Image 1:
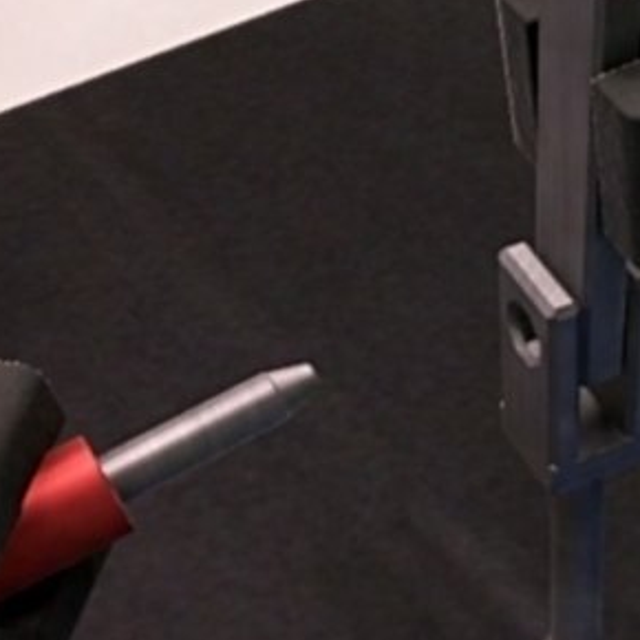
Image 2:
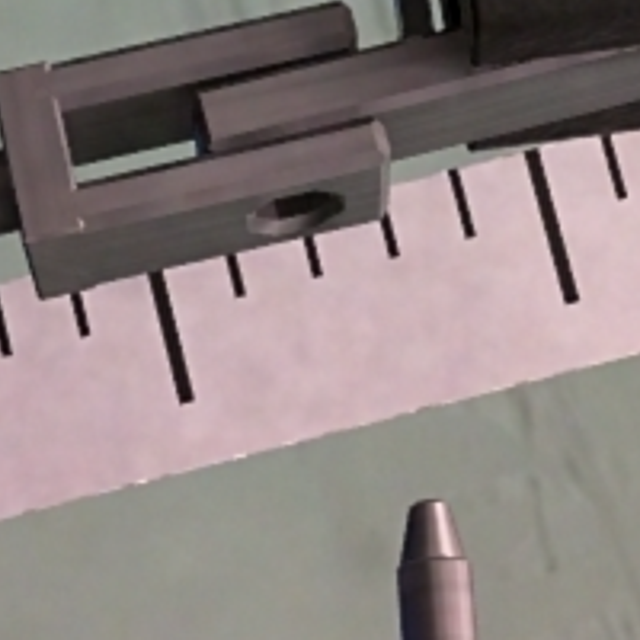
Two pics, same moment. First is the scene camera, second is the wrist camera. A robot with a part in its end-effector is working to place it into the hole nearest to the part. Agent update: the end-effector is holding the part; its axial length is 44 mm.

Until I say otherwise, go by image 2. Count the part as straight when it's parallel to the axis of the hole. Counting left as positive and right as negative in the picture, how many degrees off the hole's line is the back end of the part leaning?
10.3°
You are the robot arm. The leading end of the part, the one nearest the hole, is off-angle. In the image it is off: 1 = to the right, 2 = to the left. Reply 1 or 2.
1
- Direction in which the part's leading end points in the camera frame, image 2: [-0.04, -0.89, 0.46]
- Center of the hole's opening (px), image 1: (524, 333)
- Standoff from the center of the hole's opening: 22.3 mm
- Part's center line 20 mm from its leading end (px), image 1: (125, 474)
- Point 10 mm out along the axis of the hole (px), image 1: (434, 364)
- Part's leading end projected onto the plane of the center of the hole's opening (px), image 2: (347, 198)
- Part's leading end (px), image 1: (315, 375)
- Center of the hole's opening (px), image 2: (295, 211)
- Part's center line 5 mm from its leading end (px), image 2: (435, 578)
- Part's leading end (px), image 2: (428, 503)
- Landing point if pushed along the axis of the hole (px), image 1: (522, 304)
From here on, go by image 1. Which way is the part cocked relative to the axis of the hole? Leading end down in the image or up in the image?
Up
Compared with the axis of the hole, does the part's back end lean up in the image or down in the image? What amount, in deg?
8.3° down
